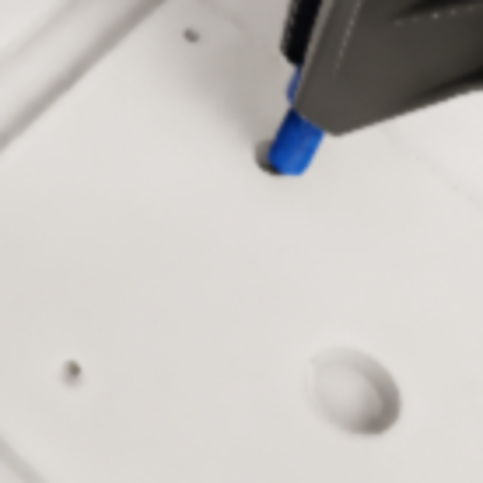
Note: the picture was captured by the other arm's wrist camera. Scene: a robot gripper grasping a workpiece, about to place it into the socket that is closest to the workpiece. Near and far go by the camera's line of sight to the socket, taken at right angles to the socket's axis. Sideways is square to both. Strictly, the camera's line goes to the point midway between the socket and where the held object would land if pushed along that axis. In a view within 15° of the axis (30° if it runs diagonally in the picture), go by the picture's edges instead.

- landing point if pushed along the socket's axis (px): (277, 173)
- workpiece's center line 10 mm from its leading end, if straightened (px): (305, 135)
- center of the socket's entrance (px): (273, 157)
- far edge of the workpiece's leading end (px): (295, 148)
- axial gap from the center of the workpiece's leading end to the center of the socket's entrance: 5.3 mm

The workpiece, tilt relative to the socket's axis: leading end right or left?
right

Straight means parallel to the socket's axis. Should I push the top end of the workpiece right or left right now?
Right

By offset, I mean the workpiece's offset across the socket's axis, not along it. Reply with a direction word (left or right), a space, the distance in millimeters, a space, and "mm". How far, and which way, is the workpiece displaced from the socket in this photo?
right 2.4 mm

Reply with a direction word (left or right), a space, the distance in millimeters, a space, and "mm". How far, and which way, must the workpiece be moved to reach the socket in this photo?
left 2.4 mm

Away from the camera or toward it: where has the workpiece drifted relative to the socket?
Toward it

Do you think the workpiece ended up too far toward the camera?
Yes
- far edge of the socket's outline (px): (283, 144)
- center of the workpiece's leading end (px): (287, 160)
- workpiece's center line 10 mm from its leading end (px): (302, 130)
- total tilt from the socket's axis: 6 degrees
